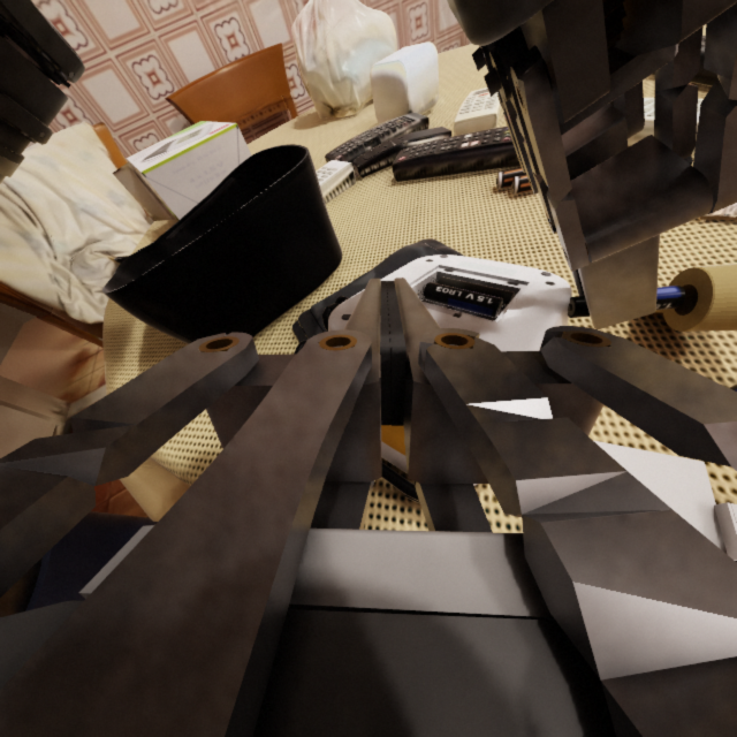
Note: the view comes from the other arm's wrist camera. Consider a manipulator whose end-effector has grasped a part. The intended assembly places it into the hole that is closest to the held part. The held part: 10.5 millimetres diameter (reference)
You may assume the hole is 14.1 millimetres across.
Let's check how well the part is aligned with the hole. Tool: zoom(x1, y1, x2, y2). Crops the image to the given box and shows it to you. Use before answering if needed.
zoom(617, 240, 737, 360)
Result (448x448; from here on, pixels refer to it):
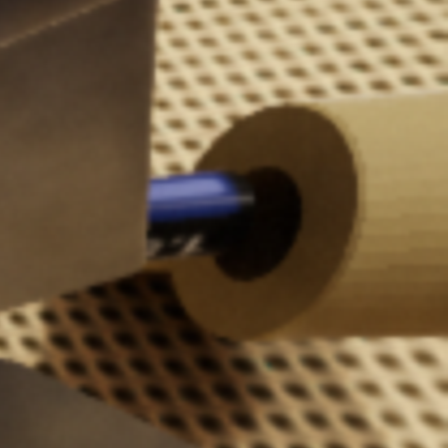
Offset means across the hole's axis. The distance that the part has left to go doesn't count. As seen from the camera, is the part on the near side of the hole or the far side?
near
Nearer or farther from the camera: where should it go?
farther
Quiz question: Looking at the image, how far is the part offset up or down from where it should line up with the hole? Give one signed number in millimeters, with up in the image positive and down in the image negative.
+2 mm
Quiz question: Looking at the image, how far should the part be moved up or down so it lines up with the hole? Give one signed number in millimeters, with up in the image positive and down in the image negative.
-2 mm
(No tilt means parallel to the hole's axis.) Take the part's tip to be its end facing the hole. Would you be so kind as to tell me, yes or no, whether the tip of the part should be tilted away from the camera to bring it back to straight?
No
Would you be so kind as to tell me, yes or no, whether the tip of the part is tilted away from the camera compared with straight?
Yes
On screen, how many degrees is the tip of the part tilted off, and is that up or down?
3°, up
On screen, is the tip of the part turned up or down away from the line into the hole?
up
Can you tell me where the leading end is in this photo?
(223, 212)
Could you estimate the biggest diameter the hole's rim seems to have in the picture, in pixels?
121 px
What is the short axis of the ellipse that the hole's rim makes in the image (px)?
85 px
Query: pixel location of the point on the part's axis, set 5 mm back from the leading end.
(174, 217)
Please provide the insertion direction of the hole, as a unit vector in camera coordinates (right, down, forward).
[0.95, 0.01, -0.31]
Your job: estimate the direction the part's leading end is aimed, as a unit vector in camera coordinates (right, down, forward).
[0.97, -0.06, -0.24]
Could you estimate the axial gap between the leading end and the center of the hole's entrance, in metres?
0.004 m
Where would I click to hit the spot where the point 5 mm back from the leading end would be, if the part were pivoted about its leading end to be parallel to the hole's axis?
(172, 214)
